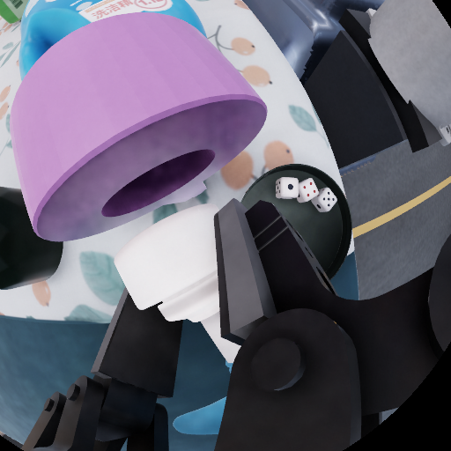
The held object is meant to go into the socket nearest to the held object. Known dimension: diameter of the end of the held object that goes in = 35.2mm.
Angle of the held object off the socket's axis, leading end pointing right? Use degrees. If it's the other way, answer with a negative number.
-1

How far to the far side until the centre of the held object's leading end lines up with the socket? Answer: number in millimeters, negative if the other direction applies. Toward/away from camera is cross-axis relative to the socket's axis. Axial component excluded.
-3.9

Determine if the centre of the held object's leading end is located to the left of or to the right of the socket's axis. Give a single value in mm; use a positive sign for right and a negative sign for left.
-5.6

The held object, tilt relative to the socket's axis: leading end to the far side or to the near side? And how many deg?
far side, 15°

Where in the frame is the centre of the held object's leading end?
(167, 238)

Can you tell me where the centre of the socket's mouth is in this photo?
(160, 186)

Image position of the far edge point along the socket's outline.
(163, 197)

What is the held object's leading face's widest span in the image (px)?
117 px

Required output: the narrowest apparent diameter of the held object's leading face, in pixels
32 px

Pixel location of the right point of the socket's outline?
(214, 157)

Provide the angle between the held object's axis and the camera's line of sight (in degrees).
75°

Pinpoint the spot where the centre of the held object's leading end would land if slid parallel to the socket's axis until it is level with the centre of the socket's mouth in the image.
(145, 197)

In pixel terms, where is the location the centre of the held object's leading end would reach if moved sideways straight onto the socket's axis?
(184, 229)

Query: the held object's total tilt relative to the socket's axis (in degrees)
15°
